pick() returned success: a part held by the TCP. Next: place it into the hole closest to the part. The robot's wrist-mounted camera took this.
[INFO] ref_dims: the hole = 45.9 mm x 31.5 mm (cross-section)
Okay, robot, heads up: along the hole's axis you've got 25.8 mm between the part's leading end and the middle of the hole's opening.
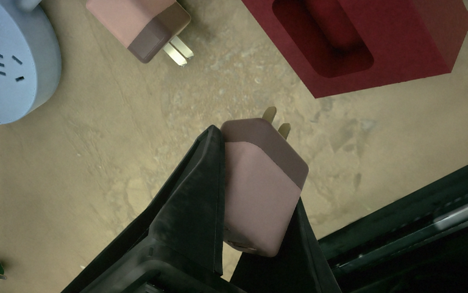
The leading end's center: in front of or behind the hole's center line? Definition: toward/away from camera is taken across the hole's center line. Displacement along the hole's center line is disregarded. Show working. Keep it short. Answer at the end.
Leading end at [279, 115], hole at [322, 34]
Gap along the axis ≈ 25.8 mm
Pushed straight in, it lands at [302, 78]
Its miss has a component of 47.1 px away from the viewer
Scale that way ≈ 1.49 px/mm
Offset = 47.1 / 1.49 = 31.6 mm
Answer: behind

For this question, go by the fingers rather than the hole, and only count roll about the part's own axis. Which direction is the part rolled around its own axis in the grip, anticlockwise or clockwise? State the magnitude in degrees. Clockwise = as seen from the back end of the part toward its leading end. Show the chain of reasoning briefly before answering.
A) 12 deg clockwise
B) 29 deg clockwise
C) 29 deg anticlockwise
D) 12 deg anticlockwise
Across its leading end, its midline runs from [271, 106] to [287, 124]
Square in the fingers, that would run from [269, 106] to [289, 124]
So it's rolled about 12° clockwise
Answer: A

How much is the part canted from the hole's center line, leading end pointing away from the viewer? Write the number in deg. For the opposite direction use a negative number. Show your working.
Leading end at [279, 115]
50 mm back along its center line: [239, 210]
If it were straight, that would be at [226, 201]
The difference has a component of 1.0 px away from the viewer
At about 0.8 px/mm, that's 1.0 / 0.8 = 1.2 mm
Its back end leans asin(1.2 / 50) = 1° that way, so its leading end points toward the viewer
Answer: -1

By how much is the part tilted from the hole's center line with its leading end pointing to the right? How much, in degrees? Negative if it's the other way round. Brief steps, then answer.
Leading end at [279, 115]
50 mm back along its center line: [239, 210]
If it were straight, that would be at [226, 201]
The difference has a component of 16.1 px to the right
At about 2.4 px/mm, that's 16.1 / 2.4 = 6.7 mm
Its back end leans asin(6.7 / 50) = 8° that way, so its leading end points to the left
Answer: -8

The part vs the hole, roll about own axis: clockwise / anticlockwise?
clockwise

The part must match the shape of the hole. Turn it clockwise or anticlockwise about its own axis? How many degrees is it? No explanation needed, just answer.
anticlockwise, 7 deg
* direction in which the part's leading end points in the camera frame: [0.38, -0.82, 0.42]
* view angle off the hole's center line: 45 deg
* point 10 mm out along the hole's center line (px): [312, 49]
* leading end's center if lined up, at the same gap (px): [296, 75]
